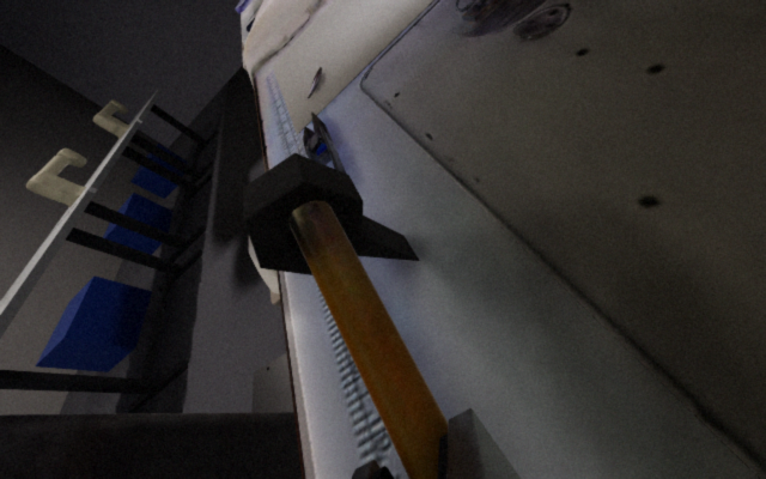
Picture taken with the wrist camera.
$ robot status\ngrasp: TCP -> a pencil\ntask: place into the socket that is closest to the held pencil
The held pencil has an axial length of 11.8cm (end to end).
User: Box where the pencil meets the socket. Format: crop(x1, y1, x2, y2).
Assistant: crop(230, 80, 500, 350)
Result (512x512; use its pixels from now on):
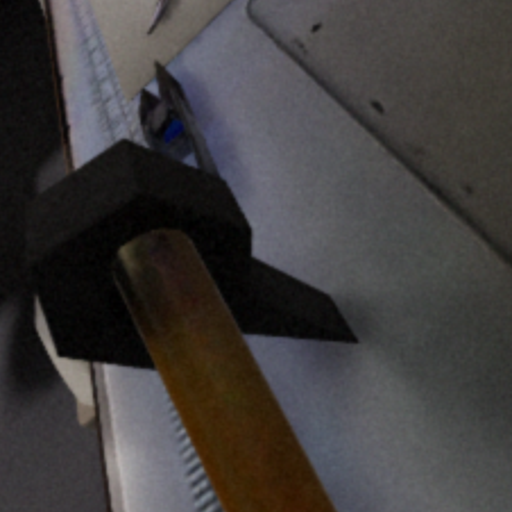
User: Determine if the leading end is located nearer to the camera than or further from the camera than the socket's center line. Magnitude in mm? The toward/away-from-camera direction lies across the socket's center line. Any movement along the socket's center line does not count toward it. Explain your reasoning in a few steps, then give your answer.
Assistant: Leading end at [149, 251], socket at [154, 296]
Gap along the axis ≈ 4.1 mm
Pushed straight in, it lands at [144, 234]
Its miss has a component of 61.9 px nearer to the camera
Scale that way ≈ 5.2 px/mm
Offset = 61.9 / 5.2 = 11.9 mm
So: 11.9 mm nearer
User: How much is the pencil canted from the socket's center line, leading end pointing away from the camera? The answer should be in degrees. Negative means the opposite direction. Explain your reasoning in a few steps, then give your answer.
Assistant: If it were straight, the pencil would be seen about 37° from end-on
It's seen about 55° from end-on
Its rear end leans 55 - 37 = 18° further from the camera, so its leading end points nearer to the camera
So: -18
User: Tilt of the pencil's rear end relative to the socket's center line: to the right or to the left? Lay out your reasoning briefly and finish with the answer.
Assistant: Leading end at [149, 251]
30 mm back along its center line: [246, 443]
If it were straight, that would be at [200, 427]
The difference has a component of 43.6 px to the right
At about 9.39 px/mm, that's 43.6 / 9.39 = 4.6 mm
Its rear end leans asin(4.6 / 30) = 9° that way, so its leading end points to the left
So: Right
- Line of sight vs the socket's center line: 42 deg
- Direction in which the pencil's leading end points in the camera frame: [-0.49, -0.78, 0.39]
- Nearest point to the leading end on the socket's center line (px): [158, 313]
